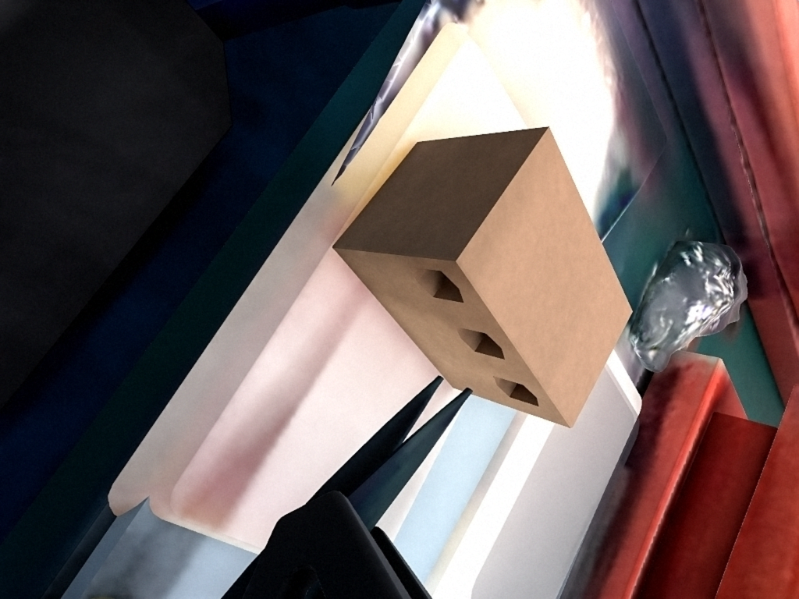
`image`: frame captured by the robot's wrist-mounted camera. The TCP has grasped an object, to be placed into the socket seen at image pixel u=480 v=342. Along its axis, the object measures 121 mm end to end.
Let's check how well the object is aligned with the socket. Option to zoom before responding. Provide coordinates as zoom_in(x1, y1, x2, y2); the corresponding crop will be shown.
zoom_in(280, 260, 570, 550)
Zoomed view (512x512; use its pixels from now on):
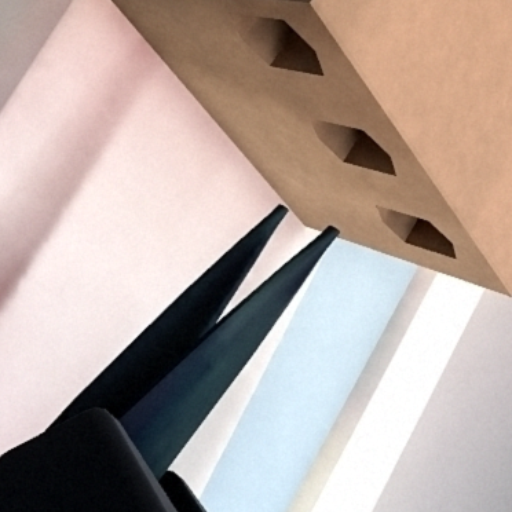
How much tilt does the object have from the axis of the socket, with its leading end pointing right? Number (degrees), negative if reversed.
8
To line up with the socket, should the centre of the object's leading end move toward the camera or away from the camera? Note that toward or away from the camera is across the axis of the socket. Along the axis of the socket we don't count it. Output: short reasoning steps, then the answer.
Leading end at (309, 216), socket at (353, 146)
Gap along the axis ≈ 14.8 mm
Pushed straight in, it lands at (366, 126)
Its miss has a component of 24.6 px toward the camera
Scale that way ≈ 2.71 px/mm
Offset = 24.6 / 2.71 = 9.1 mm
Final answer: Away
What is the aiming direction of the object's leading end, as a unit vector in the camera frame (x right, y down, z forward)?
[0.66, -0.68, 0.32]
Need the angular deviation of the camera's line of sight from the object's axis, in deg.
74°
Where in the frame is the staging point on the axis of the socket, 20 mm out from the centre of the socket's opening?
(279, 264)
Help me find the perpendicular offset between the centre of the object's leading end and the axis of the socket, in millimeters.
9.1 mm
